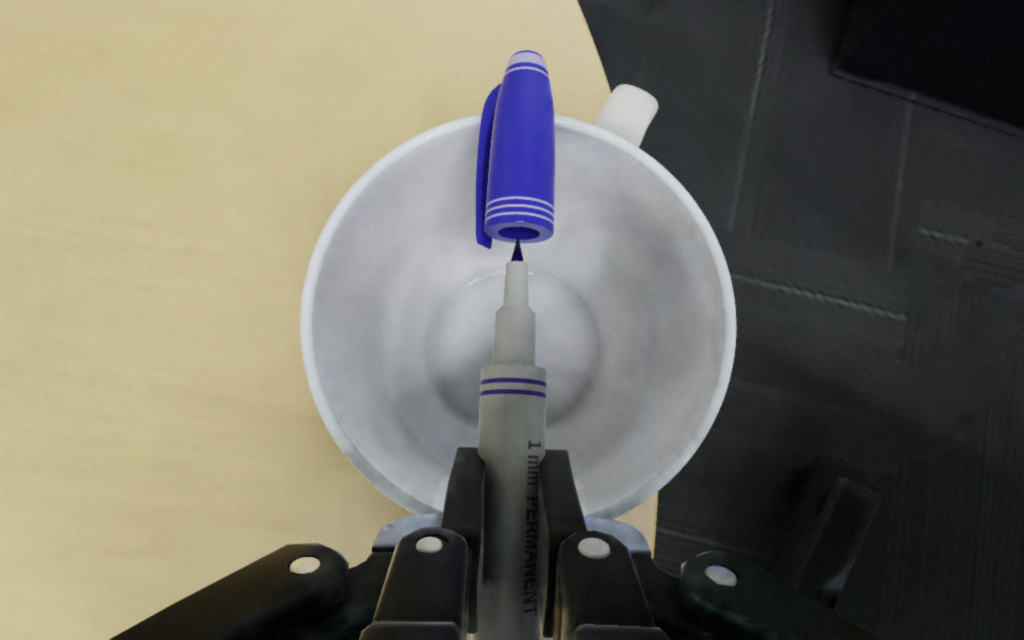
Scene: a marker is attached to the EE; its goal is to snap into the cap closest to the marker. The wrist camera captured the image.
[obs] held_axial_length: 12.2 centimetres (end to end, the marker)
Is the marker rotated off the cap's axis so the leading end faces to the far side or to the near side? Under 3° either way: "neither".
far side
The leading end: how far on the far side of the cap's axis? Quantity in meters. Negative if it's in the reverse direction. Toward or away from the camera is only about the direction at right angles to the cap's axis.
-0.0030
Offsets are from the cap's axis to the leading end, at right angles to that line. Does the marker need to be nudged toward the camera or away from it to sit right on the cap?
Away from it
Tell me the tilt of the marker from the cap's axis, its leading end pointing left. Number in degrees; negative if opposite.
0.9
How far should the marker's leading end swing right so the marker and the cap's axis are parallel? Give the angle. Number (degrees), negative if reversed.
0.9
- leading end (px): [518, 235]
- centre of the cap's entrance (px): [518, 233]
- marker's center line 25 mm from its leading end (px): [515, 329]
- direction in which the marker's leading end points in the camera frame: [0.03, -0.97, 0.25]
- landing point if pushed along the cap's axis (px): [518, 229]
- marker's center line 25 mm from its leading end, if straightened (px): [513, 331]
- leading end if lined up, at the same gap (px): [518, 238]
